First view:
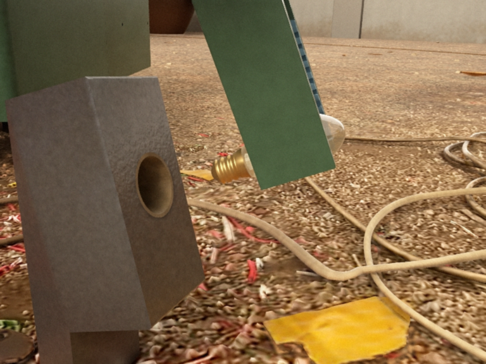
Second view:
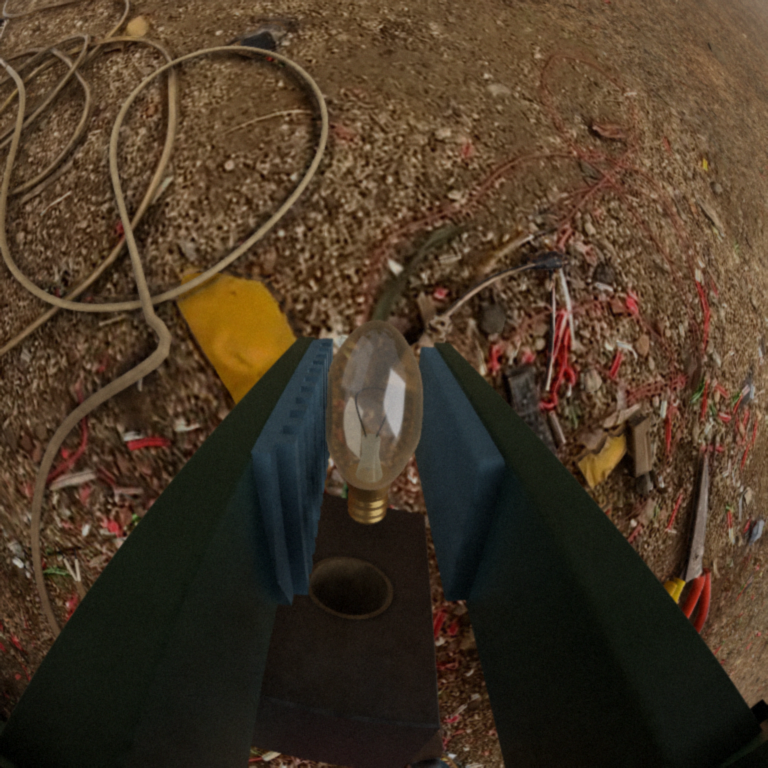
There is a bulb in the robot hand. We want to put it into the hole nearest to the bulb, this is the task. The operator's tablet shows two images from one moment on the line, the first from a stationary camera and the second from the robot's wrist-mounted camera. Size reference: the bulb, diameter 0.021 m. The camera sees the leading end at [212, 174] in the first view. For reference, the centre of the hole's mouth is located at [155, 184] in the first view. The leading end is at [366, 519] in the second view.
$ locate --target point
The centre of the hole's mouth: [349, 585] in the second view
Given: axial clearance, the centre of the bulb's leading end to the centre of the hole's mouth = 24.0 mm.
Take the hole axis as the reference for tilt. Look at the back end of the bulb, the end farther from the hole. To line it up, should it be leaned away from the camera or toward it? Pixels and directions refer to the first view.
Toward it

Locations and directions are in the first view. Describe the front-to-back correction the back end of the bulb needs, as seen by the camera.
Leaning toward the camera

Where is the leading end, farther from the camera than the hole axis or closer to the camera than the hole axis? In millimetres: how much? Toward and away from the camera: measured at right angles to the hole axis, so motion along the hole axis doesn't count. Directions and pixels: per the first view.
Farther, 0.1 mm

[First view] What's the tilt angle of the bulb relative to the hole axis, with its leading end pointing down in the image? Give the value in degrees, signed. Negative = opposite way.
9

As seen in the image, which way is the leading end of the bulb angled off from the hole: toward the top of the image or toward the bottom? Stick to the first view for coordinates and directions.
bottom

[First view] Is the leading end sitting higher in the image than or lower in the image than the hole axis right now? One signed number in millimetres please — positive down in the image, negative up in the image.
-0.3

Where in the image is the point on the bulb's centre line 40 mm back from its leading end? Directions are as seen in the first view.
[321, 136]

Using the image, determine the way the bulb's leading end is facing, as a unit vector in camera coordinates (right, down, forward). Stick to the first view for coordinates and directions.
[-0.91, 0.31, 0.27]

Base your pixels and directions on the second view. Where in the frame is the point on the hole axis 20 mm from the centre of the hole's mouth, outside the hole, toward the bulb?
[363, 531]

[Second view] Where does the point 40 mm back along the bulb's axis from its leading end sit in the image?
[376, 360]

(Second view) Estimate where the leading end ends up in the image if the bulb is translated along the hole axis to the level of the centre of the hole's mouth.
[349, 586]

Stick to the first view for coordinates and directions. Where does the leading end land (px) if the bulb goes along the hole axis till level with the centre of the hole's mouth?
[155, 184]

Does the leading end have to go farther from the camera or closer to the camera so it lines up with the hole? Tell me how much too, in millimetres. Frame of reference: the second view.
Farther, 0.2 mm
